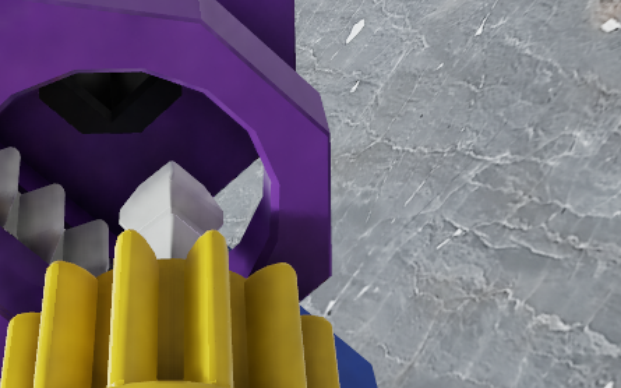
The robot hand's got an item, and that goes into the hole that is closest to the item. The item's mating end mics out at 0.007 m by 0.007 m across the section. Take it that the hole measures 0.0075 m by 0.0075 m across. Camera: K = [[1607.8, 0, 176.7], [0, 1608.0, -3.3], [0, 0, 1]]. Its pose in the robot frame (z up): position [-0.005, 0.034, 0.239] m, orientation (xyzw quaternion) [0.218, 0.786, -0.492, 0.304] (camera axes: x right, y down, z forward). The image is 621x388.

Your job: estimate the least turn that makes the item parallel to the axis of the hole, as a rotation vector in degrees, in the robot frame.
[2, 0, 6]
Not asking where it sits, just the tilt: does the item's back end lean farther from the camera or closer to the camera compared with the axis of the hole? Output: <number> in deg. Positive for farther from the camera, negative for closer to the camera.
+5
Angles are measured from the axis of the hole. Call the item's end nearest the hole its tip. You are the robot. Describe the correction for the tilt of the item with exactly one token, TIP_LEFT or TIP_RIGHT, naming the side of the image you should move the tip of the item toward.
TIP_LEFT
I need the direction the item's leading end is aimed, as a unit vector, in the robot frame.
[-0.10, -0.99, 0.04]
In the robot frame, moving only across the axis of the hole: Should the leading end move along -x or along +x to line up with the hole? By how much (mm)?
2.6 mm +x
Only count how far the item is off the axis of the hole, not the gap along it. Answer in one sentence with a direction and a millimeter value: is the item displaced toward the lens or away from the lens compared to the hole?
It is displaced 2.3 mm away from the lens.
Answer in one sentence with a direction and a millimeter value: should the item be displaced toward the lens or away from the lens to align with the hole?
It should be displaced 2.3 mm toward the lens.
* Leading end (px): (171, 185)
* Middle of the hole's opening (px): (109, 70)
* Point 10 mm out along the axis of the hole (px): (110, 117)
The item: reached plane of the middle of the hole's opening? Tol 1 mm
No
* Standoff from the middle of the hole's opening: 19.6 mm
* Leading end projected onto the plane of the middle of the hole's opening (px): (162, 86)
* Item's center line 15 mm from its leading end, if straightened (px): (180, 279)
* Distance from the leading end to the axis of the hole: 5.9 mm
